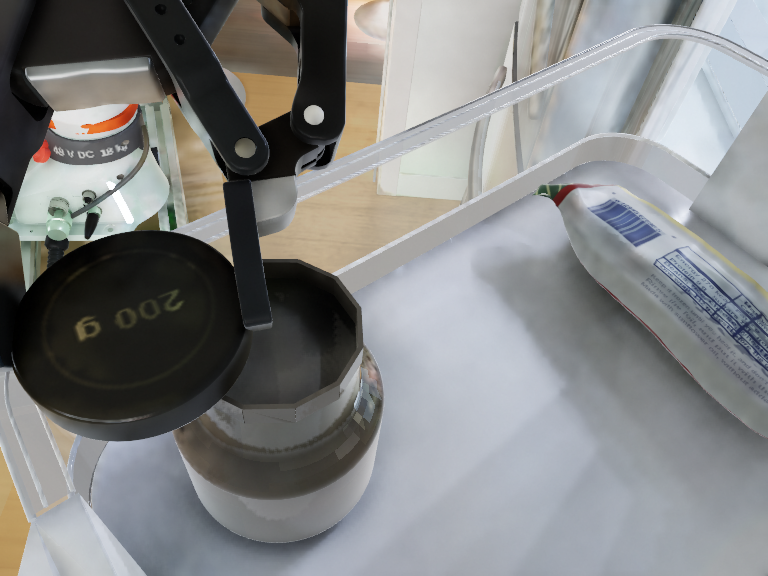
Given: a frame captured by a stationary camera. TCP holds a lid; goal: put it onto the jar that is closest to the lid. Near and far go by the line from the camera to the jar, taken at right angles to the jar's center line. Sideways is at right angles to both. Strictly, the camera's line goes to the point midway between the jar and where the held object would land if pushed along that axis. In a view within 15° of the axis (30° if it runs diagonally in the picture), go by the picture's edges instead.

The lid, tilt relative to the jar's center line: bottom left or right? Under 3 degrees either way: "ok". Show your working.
Bottom at [142, 338]
10 mm back along its center line: [132, 318]
If it were straight, that would be at [133, 317]
The difference has a component of 1.2 px left
At about 4.17 px/mm, that's 1.2 / 4.17 = 0.3 mm
Its back end leans asin(0.3 / 10) = 2° that way, so its bottom points right
Final answer: ok
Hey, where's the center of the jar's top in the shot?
[272, 327]
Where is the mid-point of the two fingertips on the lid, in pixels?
[137, 364]
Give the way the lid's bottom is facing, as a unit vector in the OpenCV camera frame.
[-0.06, 0.58, 0.81]
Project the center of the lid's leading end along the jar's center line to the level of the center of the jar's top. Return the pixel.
[144, 343]
